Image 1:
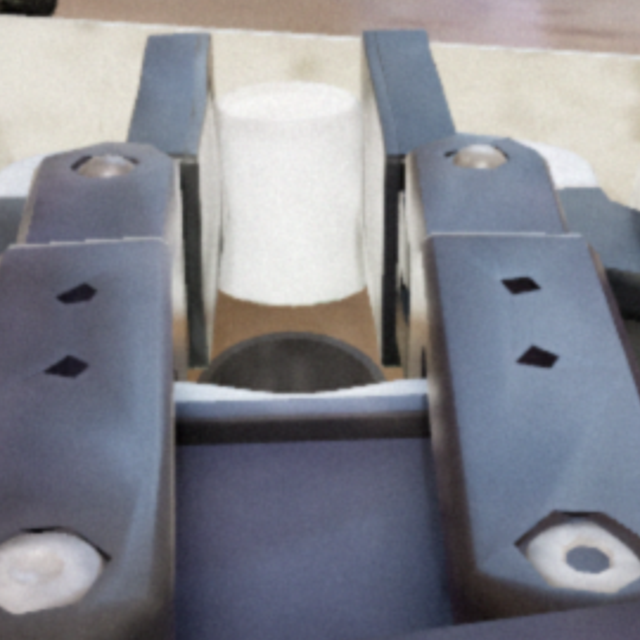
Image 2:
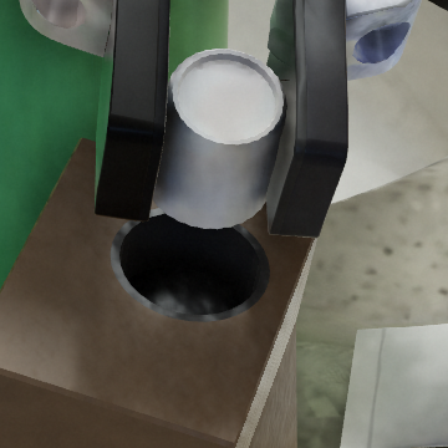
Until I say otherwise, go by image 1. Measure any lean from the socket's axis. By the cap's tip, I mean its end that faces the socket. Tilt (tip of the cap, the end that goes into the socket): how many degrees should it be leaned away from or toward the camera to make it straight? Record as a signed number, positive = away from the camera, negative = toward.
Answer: 16°
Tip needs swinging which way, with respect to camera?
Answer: Away from the camera.
